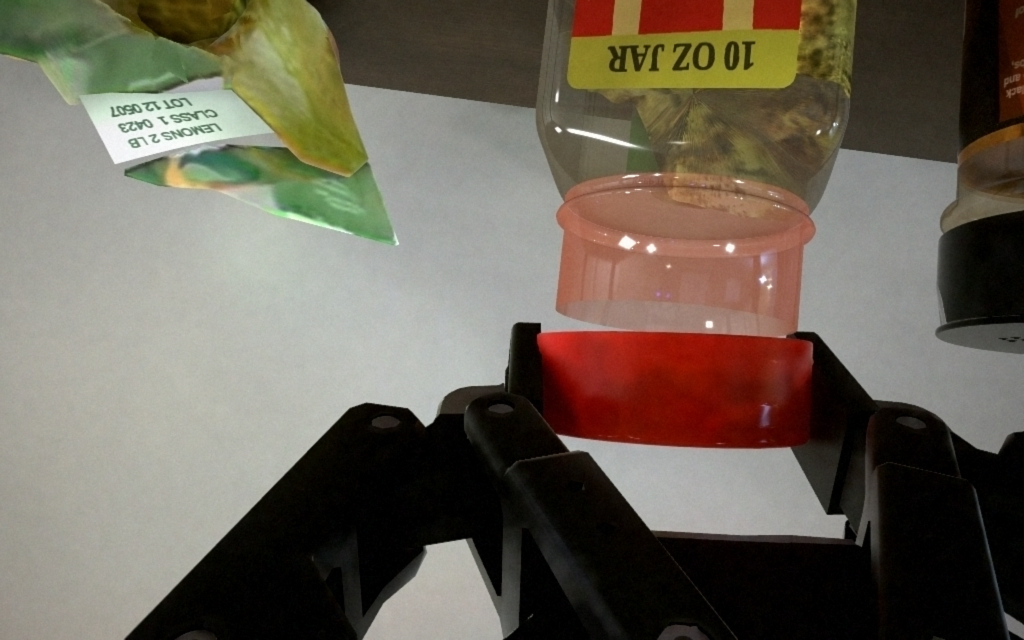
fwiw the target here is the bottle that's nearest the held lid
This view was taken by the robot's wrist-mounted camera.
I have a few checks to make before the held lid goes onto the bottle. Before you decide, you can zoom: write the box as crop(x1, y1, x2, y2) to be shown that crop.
crop(490, 30, 990, 530)
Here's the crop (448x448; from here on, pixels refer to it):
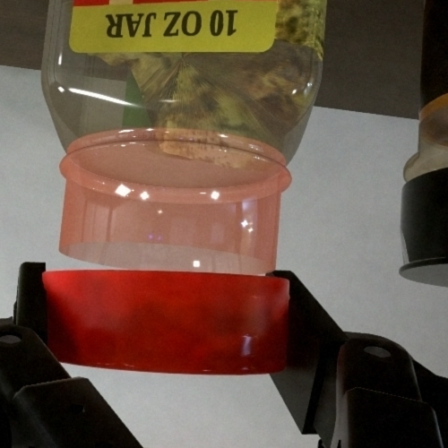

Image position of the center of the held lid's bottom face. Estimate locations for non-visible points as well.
(161, 276)

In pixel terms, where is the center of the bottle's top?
(170, 181)

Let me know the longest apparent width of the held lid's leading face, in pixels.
247

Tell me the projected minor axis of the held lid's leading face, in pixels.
11

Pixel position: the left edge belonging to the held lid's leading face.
(43, 272)

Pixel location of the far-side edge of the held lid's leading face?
(160, 280)

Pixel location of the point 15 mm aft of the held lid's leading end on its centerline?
(159, 341)

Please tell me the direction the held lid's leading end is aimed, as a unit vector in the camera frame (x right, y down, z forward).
[0.04, -1.00, 0.06]

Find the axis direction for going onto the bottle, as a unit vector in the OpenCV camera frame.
[0.11, -0.99, 0.12]

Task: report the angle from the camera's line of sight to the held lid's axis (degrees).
88

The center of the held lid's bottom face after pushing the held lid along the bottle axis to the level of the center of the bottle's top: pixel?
(169, 184)

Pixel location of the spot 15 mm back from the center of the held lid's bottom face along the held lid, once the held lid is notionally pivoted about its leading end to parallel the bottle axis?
(155, 341)

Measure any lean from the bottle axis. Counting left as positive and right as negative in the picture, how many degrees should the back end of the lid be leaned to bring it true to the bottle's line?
4°

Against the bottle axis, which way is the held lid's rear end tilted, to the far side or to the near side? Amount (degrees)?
4° to the far side

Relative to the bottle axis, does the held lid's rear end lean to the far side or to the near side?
Far side

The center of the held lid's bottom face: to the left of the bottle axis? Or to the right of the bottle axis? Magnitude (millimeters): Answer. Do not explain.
0.1 mm left

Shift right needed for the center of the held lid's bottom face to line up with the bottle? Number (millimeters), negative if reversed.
+0.1

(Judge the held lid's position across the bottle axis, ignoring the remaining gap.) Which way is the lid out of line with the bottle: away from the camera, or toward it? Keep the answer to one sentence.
It is out of line away from the camera.

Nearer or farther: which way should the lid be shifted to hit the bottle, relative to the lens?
Nearer
